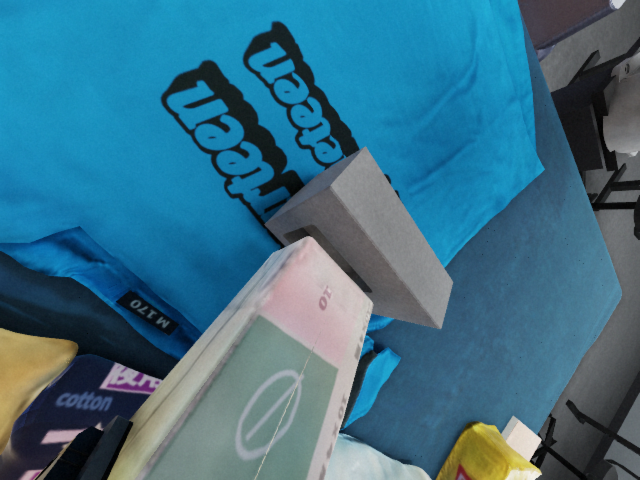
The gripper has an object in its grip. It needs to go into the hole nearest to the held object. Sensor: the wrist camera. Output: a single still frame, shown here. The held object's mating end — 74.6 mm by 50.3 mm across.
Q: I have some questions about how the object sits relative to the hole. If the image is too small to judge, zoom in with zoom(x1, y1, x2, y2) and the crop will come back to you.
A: zoom(160, 140, 500, 480)
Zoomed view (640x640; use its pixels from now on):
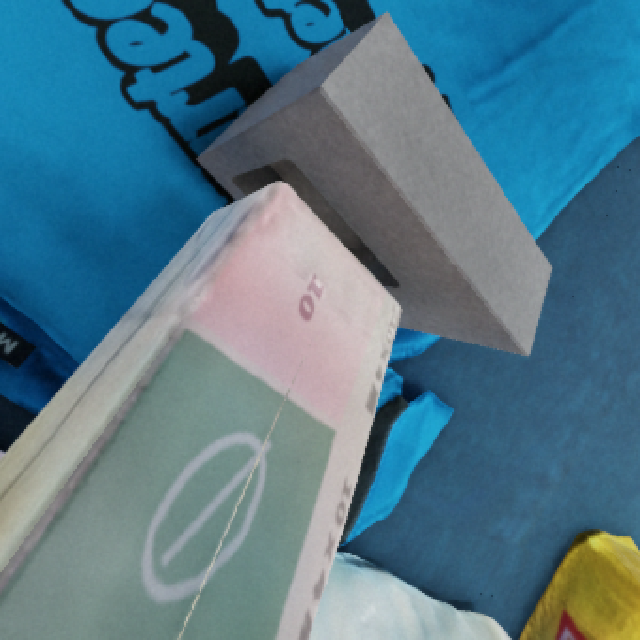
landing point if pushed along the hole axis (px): (323, 231)
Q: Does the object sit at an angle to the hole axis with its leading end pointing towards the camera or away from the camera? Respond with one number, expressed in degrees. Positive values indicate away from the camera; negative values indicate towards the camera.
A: 12
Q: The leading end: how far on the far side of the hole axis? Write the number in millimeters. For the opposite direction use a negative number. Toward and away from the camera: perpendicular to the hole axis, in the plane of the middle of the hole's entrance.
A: -6
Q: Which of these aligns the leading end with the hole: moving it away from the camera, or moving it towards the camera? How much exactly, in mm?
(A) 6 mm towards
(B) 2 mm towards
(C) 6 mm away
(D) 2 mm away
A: C
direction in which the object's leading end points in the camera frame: [0.41, -0.64, 0.65]
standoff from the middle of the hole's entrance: 14 mm
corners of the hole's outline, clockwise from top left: (229, 178), (288, 156), (404, 288), (327, 279)
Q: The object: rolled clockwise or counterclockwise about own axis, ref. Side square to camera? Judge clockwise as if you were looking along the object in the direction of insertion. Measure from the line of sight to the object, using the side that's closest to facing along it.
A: clockwise
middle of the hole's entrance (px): (311, 230)
